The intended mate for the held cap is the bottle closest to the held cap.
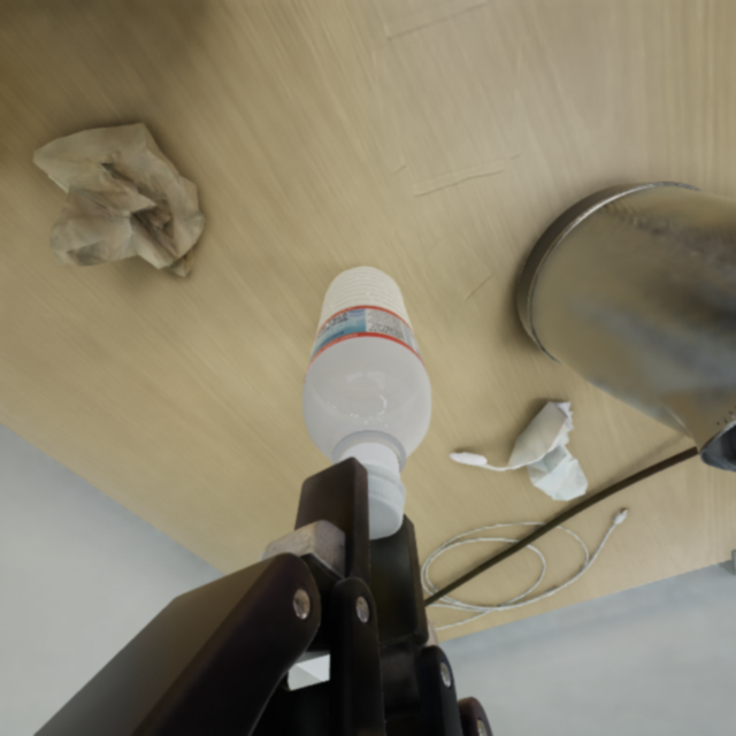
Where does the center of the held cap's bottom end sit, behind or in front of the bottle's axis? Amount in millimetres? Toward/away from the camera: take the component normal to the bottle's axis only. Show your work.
Leading end at [366, 489], bottle at [370, 482]
Gap along the axis ≈ 3.2 mm
Pushed straight on, it lands at [365, 482]
Its miss has a component of 0.2 px toward the viewer
Scale that way ≈ 1.9 px/mm
Offset = 0.2 / 1.9 = 0.1 mm
So: 0.1 mm in front
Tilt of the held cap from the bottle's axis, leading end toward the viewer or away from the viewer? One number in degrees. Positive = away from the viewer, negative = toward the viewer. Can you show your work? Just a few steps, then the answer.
If it were straight, the held cap would be seen about 50° from end-on
It's seen about 55° from end-on
Its tail end leans 55 - 50 = 5° away from the viewer, so its leading end points toward the viewer
So: -5
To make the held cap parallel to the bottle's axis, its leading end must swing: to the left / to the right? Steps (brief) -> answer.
Leading end at [366, 489]
10 mm back along its center line: [362, 514]
If it were straight, that would be at [366, 513]
The difference has a component of 4.6 px to the left
At about 3.0 px/mm, that's 4.6 / 3.0 = 1.5 mm
Its tail end leans asin(1.5 / 10) = 9° that way, so its leading end points to the right
So: left
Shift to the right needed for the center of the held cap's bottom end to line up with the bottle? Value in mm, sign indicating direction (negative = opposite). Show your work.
Leading end at [366, 489], bottle at [370, 482]
Gap along the axis ≈ 3.2 mm
Pushed straight on, it lands at [365, 482]
Its miss has a component of 4.1 px to the left
Scale that way ≈ 2.74 px/mm
Offset = 4.1 / 2.74 = 1.5 mm
So: 1.5
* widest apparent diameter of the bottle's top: 61 px
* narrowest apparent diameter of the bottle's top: 42 px
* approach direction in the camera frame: [-0.02, -0.51, 0.86]
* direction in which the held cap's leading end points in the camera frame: [0.13, -0.57, 0.81]
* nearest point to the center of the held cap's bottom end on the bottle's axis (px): [370, 489]
